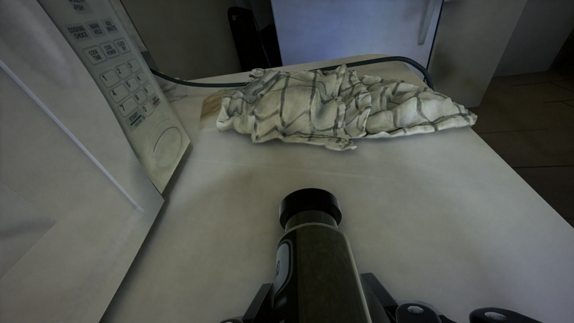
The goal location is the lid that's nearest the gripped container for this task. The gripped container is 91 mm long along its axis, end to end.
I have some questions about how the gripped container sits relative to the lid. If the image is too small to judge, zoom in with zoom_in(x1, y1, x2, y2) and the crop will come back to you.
zoom_in(230, 143, 410, 323)
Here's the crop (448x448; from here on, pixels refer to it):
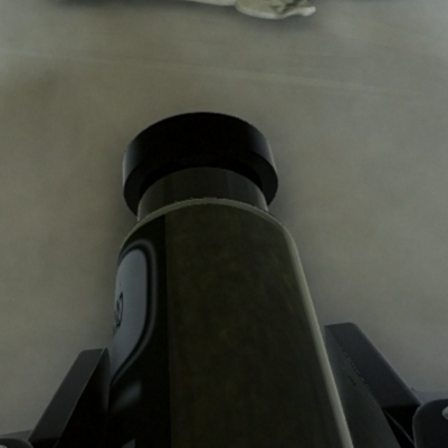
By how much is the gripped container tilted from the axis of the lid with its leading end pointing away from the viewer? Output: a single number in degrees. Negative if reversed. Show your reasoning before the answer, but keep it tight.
Leading end at (201, 213)
30 mm back along its center line: (213, 323)
If it were straight, that would be at (216, 333)
The difference has a component of 8.5 px toward the viewer
At about 1.81 px/mm, that's 8.5 / 1.81 = 4.7 mm
Its back end leans asin(4.7 / 30) = 9° that way, so its leading end points away from the viewer
Answer: 9
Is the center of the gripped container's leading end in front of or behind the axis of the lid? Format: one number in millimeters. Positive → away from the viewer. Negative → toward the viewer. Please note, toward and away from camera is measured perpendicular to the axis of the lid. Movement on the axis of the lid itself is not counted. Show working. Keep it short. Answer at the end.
Leading end at (201, 213), lid at (200, 193)
Gap along the axis ≈ 8.3 mm
Pushed straight in, it lands at (198, 187)
Its miss has a component of 6.3 px toward the viewer
Scale that way ≈ 2.03 px/mm
Offset = 6.3 / 2.03 = 3.1 mm
Answer: -3.1
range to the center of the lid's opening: 15.2 cm
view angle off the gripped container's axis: 50°
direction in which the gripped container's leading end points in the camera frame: [0.02, -0.52, 0.85]
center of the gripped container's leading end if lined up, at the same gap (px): (203, 219)
